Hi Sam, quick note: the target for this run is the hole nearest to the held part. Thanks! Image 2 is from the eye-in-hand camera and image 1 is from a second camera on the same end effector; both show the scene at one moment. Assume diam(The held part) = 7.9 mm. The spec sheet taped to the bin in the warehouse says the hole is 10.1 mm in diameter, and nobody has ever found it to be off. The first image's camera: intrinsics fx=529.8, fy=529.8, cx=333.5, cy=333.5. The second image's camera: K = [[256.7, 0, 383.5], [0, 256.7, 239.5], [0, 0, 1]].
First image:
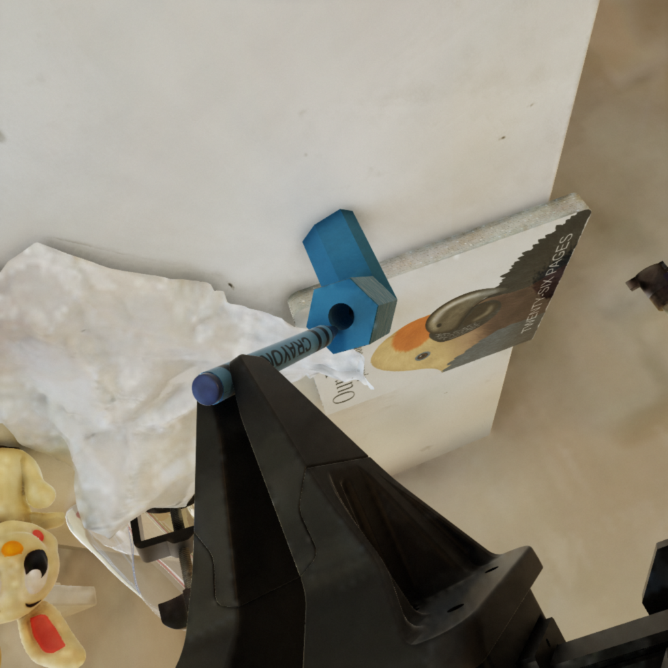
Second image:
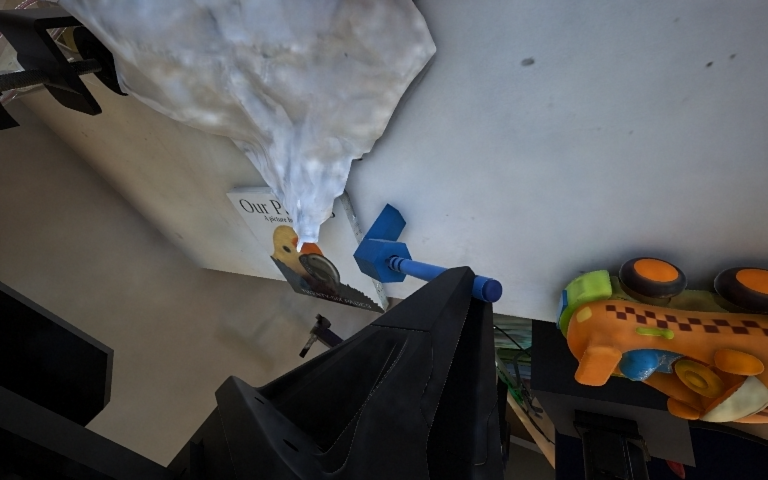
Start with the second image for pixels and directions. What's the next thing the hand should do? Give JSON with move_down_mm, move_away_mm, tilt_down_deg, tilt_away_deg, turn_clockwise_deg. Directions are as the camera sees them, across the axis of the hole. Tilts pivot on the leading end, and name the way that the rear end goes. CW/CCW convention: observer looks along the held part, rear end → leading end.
{"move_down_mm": -0.3, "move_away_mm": 5.8, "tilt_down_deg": 1, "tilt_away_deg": 3, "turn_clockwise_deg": 0}
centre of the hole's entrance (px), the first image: (341, 316)
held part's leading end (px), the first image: (334, 330)
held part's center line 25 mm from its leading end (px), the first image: (308, 342)
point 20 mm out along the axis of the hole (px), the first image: (324, 321)
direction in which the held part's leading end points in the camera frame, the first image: [0.34, -0.16, 0.93]
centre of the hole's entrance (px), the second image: (394, 262)
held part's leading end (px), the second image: (387, 261)
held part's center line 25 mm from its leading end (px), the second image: (405, 266)
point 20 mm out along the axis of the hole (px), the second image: (411, 268)
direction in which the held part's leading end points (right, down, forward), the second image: [-0.39, -0.04, 0.92]
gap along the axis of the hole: 0.0008 m
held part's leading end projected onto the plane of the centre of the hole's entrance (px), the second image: (386, 260)
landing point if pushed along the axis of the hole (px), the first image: (334, 330)

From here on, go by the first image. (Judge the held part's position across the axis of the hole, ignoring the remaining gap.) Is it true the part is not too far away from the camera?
No
